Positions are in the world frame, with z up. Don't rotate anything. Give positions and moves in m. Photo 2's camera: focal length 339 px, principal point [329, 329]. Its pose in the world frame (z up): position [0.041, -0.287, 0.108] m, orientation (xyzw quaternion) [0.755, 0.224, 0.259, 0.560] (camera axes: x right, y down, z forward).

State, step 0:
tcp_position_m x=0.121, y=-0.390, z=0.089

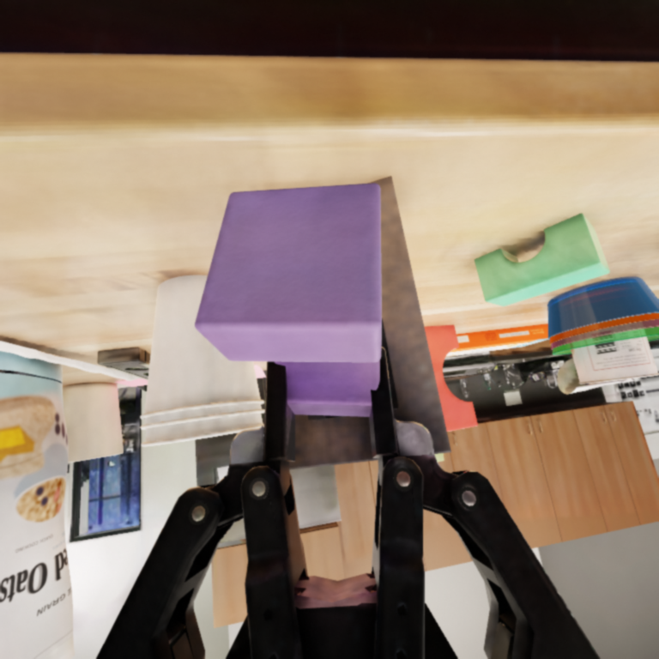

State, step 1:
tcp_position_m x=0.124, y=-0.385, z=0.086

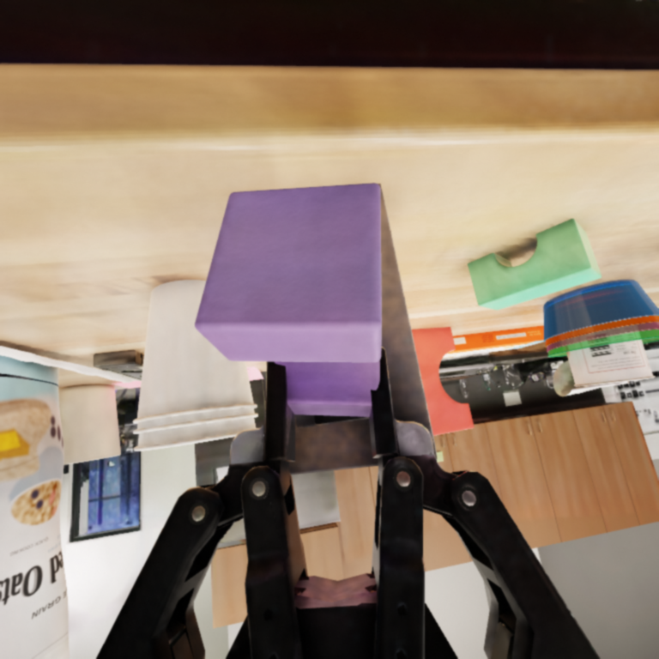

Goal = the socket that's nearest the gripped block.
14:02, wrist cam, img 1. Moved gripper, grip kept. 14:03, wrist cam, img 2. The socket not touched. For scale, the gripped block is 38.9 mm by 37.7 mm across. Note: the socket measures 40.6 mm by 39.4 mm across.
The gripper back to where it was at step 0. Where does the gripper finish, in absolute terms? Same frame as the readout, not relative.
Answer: x=0.121, y=-0.390, z=0.089
